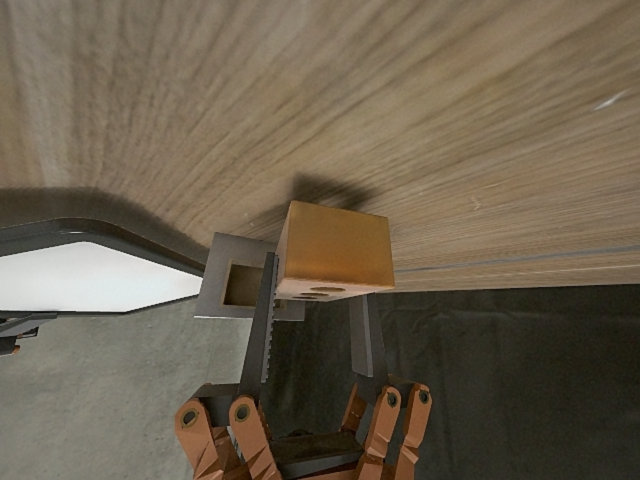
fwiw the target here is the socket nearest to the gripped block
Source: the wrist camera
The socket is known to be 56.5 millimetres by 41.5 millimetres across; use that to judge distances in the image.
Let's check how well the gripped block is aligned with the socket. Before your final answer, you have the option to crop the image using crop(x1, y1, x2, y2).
crop(190, 190, 440, 440)
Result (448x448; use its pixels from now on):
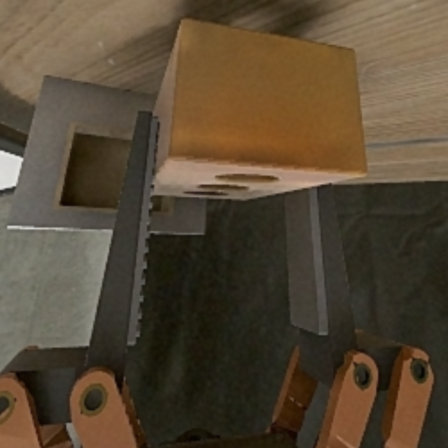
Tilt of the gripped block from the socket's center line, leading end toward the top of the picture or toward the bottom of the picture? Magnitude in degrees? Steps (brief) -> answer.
Leading end at [198, 159]
50 mm back along its center line: [224, 138]
If it were straight, that would be at [240, 141]
The difference has a component of 2.5 px toward the top of the picture
At about 2.54 px/mm, that's 2.5 / 2.54 = 1.0 mm
Its back end leans asin(1.0 / 50) = 1° that way, so its leading end points toward the bottom of the picture
Answer: Down, 1°
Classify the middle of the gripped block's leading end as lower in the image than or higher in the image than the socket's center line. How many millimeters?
Higher, 3.0 mm
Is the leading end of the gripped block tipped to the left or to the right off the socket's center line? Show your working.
Leading end at [198, 159]
50 mm back along its center line: [224, 138]
If it were straight, that would be at [240, 141]
The difference has a component of 15.8 px to the left
At about 2.35 px/mm, that's 15.8 / 2.35 = 6.7 mm
Its back end leans asin(6.7 / 50) = 8° that way, so its leading end points to the right
Answer: Right
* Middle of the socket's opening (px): [122, 169]
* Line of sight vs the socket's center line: 10°
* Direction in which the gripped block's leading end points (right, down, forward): [-0.29, 0.34, 0.90]
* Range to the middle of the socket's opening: 21.2 cm
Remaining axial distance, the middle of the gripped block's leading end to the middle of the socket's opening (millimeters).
Hard to tell when looking along the axis: about 30 to 52 mm. A side view would help.
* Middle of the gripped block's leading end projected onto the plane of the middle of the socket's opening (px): [179, 167]
